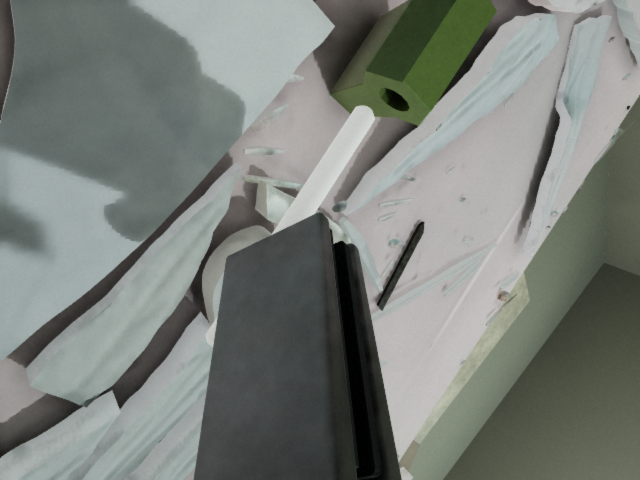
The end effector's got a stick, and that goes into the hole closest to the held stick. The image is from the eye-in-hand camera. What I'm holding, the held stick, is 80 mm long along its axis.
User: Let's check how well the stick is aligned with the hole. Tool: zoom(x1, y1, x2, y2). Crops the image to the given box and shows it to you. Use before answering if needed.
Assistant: zoom(300, 20, 470, 190)
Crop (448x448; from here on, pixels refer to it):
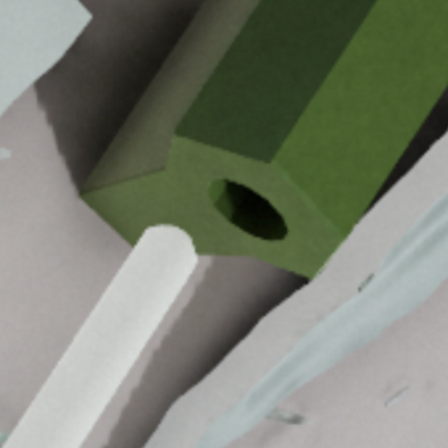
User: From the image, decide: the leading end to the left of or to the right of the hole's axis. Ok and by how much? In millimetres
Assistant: 4.9 mm left
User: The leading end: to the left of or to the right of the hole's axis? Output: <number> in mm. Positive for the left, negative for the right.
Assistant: 4.9
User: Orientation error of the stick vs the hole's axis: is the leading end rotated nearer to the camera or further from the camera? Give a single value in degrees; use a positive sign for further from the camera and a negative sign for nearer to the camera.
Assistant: 10
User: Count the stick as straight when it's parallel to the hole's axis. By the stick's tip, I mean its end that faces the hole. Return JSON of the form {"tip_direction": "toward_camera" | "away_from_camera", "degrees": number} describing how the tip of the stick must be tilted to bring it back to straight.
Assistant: {"tip_direction": "toward_camera", "degrees": 10}
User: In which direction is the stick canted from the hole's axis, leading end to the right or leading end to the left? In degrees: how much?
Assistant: 0°
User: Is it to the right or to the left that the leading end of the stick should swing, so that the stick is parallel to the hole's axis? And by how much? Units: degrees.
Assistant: 0°
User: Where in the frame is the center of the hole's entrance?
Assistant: (246, 210)
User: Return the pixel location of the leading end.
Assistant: (177, 238)
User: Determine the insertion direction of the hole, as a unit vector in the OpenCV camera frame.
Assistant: [0.55, -0.84, 0.01]
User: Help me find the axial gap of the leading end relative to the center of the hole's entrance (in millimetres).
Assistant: 7.1
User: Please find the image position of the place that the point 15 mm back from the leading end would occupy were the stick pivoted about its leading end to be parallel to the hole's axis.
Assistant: (105, 348)
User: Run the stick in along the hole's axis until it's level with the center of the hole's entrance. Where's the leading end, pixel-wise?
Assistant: (212, 185)
